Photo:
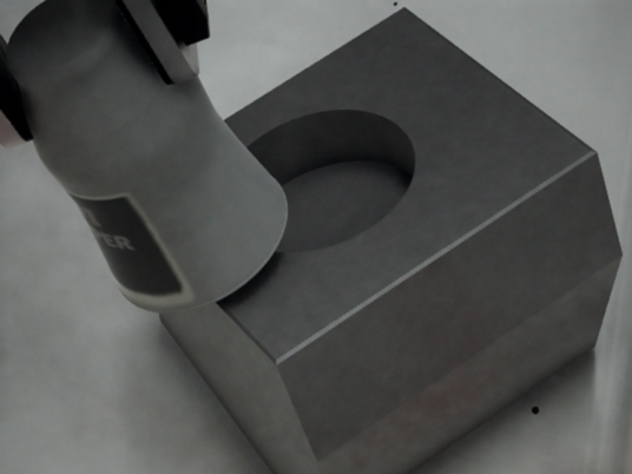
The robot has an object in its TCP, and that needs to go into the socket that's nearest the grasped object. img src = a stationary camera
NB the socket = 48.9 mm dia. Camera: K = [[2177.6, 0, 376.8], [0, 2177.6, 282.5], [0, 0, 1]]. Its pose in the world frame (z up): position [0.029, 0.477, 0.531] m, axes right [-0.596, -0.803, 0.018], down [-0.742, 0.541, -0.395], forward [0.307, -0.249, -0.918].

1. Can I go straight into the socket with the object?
Not yet. Swing the object's rear end 8° to the right, pivoting on its leading end. Move the object 30.7 mm to the right and 9.6 mm further from the camera. Then push it straight in.

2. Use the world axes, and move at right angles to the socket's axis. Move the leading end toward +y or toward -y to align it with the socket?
-y

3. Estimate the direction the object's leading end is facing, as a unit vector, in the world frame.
[-0.46, -0.13, -0.88]

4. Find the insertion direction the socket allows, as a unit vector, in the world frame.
[-0.45, 0.00, -0.90]

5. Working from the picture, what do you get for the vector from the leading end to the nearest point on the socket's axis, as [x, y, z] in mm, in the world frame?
[0.1, -32.2, -0.1]
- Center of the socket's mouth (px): [316, 178]
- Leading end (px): [199, 237]
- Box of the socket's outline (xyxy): [218, 109, 415, 252]
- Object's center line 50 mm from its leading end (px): [102, 92]
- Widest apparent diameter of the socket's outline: 204 px
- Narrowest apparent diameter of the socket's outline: 131 px
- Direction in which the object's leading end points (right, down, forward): [0.37, 0.62, 0.69]
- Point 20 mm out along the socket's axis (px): [293, 117]
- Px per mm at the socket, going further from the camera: 2.7
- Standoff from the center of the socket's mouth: 4.7 mm
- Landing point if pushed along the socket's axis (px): [206, 251]
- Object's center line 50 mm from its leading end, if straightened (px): [130, 77]
